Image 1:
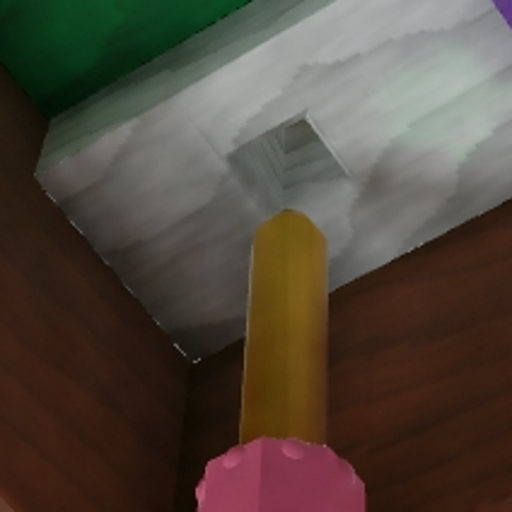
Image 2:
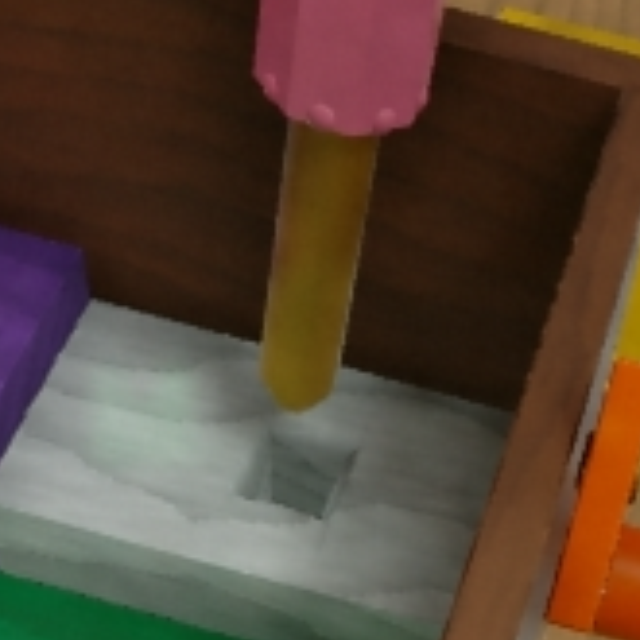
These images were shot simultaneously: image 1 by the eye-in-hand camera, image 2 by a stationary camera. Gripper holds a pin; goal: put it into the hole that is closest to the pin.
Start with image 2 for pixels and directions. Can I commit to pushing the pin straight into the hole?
Not yet. Swing the pin's back end 6° left and 5° to the near side, pivoting on its leading end. Then slide it straight in.
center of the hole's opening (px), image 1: (293, 171)
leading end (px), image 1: (290, 222)
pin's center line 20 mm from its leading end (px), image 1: (284, 395)
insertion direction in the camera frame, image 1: [0.02, -0.49, 0.87]
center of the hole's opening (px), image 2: (295, 467)
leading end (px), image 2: (294, 401)
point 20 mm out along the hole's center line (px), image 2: (298, 299)
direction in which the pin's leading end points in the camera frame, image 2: [-0.20, 0.58, 0.79]
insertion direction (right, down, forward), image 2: [-0.11, 0.52, 0.85]
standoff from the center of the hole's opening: 8.9 mm
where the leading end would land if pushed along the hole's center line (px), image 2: (293, 470)
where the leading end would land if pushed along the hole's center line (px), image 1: (292, 168)
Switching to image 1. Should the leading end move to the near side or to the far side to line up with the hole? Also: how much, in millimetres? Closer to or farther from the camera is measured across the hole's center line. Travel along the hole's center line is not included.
0.3 mm to the far side
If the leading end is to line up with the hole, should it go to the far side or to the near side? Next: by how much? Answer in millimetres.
0.3 mm to the far side
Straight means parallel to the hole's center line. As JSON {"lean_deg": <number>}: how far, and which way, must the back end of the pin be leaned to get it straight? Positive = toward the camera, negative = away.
{"lean_deg": 7}
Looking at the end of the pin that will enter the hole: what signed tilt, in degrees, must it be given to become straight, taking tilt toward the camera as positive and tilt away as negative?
-7°
